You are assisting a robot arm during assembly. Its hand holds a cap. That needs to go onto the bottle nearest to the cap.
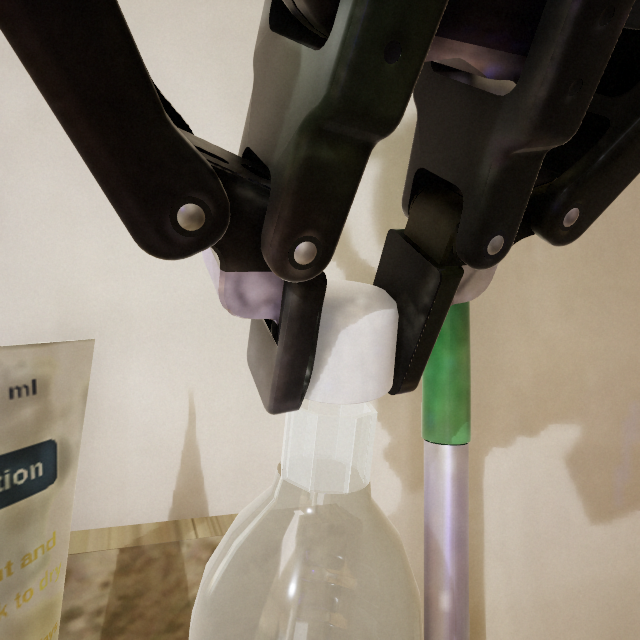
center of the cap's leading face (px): [334, 377]
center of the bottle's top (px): [331, 403]
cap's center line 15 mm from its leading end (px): [338, 321]
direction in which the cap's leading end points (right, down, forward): [-0.05, 0.95, 0.31]
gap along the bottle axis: 6.5 mm
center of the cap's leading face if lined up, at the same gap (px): [334, 378]
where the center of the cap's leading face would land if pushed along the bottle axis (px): [332, 403]
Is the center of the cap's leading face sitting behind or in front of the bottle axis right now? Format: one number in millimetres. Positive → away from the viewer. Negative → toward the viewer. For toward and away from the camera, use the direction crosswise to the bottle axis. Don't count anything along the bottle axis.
+0.7
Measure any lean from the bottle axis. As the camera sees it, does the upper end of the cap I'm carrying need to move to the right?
Yes
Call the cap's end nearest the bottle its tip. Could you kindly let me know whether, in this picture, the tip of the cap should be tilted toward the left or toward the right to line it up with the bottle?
The tip should be tilted toward the left.
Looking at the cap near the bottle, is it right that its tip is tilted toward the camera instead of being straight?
No
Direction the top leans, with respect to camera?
Toward the camera.
